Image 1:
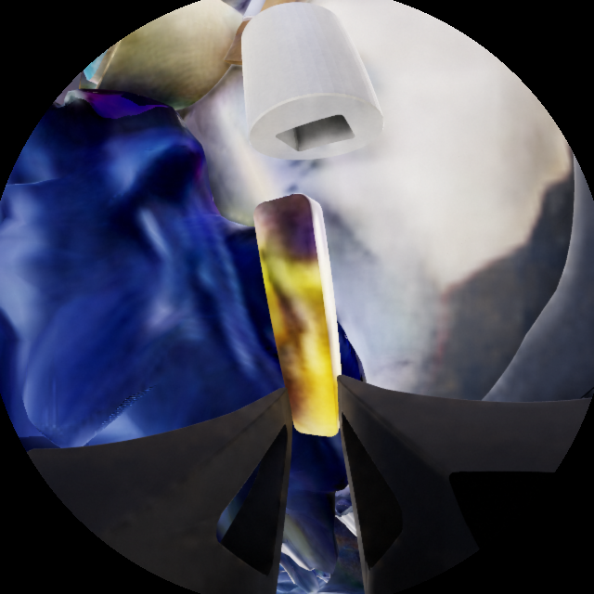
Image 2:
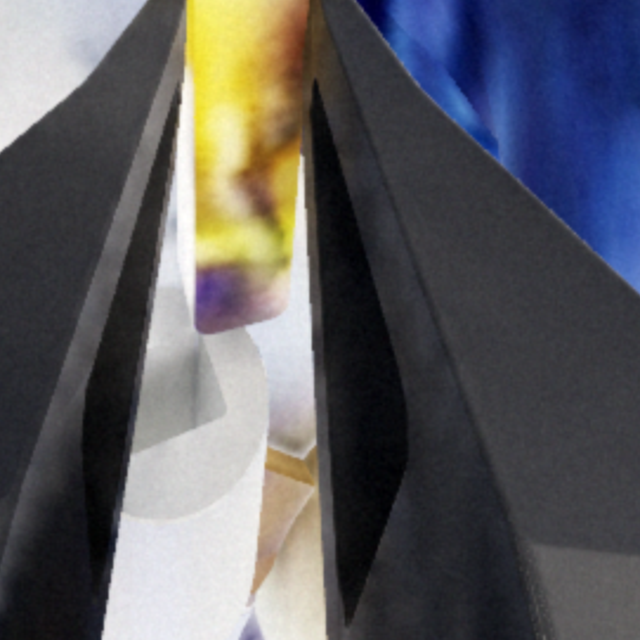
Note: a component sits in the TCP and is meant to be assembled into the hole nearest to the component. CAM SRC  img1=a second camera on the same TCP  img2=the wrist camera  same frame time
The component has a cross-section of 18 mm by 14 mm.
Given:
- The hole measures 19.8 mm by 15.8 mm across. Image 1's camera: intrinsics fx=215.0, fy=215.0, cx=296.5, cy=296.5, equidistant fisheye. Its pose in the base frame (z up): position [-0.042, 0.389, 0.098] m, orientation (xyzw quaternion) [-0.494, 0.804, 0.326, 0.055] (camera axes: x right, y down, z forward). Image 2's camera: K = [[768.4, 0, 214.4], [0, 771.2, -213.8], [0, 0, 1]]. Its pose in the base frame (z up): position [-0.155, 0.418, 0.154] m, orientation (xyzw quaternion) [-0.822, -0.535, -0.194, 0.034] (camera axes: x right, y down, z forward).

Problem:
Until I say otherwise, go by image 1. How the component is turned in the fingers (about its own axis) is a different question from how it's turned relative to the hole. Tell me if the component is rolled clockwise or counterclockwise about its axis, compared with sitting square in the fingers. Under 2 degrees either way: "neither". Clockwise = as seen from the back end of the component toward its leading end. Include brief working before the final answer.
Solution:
Across its leading end, its midline runs from (264, 206) to (312, 195)
Square in the fingers, that would run from (261, 205) to (313, 196)
So it's rolled about 17° counterclockwise
Answer: Counterclockwise
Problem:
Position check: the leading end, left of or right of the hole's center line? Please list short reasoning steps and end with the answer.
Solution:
Leading end at (287, 200), hole at (317, 135)
Gap along the axis ≈ 18.0 mm
Pushed straight in, it lands at (279, 149)
Its miss has a component of 39.1 px left
Scale that way ≈ 3.31 px/mm
Offset = 39.1 / 3.31 = 11.8 mm
Answer: Left
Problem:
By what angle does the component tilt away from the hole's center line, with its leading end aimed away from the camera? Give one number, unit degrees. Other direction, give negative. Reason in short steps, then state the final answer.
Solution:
Leading end at (287, 200)
50 mm back along its center line: (310, 352)
If it were straight, that would be at (307, 351)
The difference has a component of 1.4 px closer to the camera
At about 1.38 px/mm, that's 1.4 / 1.38 = 1.0 mm
Its back end leans asin(1.0 / 50) = 1° that way, so its leading end points farther from the camera
Answer: 1
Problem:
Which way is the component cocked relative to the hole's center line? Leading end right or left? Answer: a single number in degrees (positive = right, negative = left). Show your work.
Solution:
Leading end at (287, 200)
50 mm back along its center line: (310, 352)
If it were straight, that would be at (307, 351)
The difference has a component of 2.9 px right
At about 2.91 px/mm, that's 2.9 / 2.91 = 1.0 mm
Its back end leans asin(1.0 / 50) = 1° that way, so its leading end points left
Answer: -1
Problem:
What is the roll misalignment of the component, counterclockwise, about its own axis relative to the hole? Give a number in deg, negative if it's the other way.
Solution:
-7
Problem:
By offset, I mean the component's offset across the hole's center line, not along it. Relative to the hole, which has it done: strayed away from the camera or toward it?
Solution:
away
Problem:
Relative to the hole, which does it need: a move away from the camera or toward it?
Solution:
toward
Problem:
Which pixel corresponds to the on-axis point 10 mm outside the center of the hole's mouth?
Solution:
(322, 164)
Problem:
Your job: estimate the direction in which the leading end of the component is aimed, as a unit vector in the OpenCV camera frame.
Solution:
[-0.15, -0.97, -0.21]
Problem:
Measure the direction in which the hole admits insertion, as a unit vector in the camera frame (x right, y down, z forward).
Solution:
[-0.13, -0.96, -0.23]
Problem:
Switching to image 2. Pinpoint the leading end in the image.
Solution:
(232, 292)
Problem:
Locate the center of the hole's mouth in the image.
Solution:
(164, 389)
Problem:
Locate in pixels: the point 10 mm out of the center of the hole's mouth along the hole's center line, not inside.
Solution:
(164, 354)
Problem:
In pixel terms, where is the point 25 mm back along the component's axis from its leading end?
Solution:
(235, 196)
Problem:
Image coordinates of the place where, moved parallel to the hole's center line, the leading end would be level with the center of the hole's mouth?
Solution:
(228, 355)
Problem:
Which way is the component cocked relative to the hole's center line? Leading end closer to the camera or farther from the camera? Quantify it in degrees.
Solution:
1 degree farther
